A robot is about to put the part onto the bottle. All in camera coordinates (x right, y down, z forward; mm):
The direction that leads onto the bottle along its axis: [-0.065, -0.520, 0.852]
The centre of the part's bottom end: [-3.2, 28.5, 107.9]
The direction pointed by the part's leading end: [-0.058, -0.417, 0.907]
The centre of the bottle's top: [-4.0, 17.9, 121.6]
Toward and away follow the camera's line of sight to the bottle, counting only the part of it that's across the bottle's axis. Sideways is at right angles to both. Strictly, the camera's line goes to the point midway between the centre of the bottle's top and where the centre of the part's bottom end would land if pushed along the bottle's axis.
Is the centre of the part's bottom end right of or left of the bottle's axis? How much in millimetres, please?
0.4 mm left

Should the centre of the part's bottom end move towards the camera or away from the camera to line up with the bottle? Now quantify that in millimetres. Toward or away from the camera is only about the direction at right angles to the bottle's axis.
1.9 mm towards

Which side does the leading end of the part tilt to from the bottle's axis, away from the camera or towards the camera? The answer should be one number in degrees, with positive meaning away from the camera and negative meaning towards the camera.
+7
